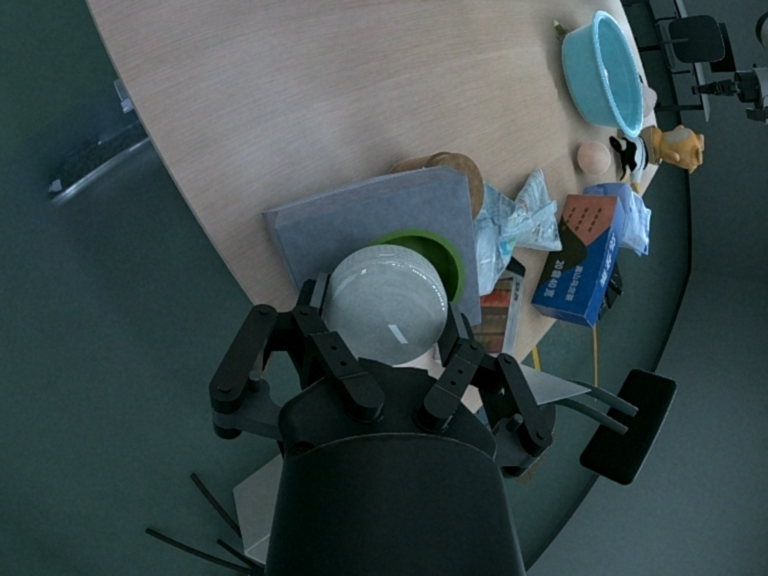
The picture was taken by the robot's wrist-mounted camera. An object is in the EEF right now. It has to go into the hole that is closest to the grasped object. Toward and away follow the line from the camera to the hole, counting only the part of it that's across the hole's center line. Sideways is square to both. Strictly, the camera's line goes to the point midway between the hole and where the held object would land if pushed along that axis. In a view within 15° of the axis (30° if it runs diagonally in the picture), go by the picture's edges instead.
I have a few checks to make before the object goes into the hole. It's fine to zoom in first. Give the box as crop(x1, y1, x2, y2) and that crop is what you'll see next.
crop(210, 140, 520, 450)
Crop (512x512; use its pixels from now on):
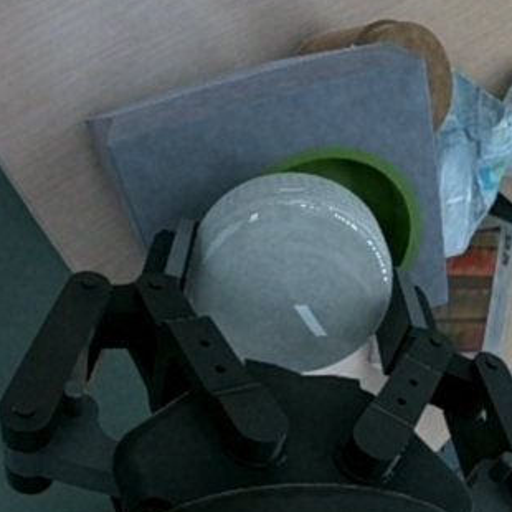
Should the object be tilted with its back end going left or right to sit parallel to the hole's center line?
right
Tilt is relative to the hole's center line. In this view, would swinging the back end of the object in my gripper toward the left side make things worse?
Yes
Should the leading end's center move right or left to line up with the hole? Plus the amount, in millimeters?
15.3 mm right
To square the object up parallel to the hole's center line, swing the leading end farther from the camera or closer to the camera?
closer
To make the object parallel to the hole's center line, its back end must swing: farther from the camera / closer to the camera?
farther
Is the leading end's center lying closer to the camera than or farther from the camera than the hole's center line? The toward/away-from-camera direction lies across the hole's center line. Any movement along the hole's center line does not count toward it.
closer
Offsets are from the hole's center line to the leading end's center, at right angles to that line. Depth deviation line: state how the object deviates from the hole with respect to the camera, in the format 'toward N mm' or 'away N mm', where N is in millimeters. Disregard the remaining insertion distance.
toward 12.2 mm
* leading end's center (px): (289, 263)
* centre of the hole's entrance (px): (324, 244)
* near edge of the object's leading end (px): (249, 179)
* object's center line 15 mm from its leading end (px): (290, 284)
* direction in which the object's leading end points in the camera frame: [-0.03, -0.45, 0.89]
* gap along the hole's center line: 19.9 mm
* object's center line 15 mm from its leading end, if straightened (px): (298, 285)
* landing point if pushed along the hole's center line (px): (278, 237)
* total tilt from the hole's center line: 10°
